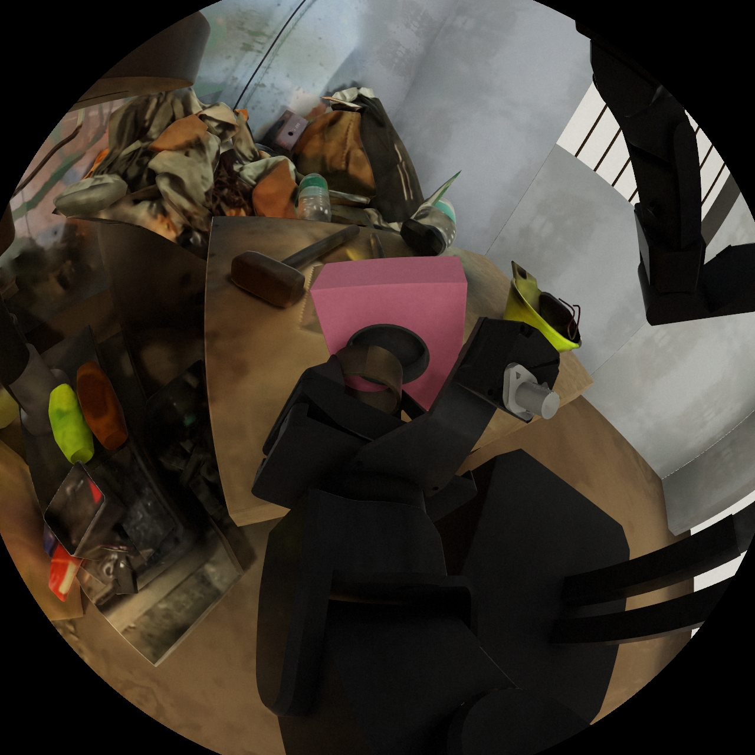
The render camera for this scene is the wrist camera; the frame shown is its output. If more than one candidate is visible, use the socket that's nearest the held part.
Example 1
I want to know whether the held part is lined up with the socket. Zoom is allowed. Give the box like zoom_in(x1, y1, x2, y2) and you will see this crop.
zoom_in(250, 260, 440, 450)
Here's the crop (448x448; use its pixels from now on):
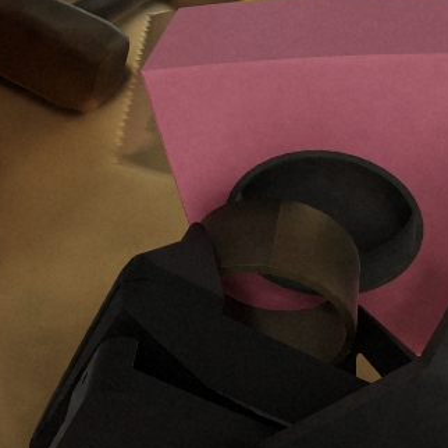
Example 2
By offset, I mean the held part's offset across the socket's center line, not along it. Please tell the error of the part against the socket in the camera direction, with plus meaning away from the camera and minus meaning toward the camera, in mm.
+14.5 mm
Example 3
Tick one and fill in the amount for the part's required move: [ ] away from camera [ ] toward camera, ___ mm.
Toward camera, 14.5 mm
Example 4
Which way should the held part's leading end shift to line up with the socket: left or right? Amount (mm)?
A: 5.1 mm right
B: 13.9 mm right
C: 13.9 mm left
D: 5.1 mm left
B
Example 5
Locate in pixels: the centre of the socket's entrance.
[323, 230]
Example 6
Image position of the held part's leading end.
[274, 261]
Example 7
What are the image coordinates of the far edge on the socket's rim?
[311, 290]
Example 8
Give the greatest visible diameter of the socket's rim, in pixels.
184
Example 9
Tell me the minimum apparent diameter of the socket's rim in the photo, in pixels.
134
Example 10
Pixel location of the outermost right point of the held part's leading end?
[358, 274]
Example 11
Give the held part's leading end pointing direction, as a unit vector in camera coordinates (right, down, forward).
[0.10, -0.74, 0.66]
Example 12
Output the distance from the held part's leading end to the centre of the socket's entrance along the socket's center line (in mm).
2.7
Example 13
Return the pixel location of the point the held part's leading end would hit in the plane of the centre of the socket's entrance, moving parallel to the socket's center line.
[275, 255]
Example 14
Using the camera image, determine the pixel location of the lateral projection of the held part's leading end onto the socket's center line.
[322, 236]
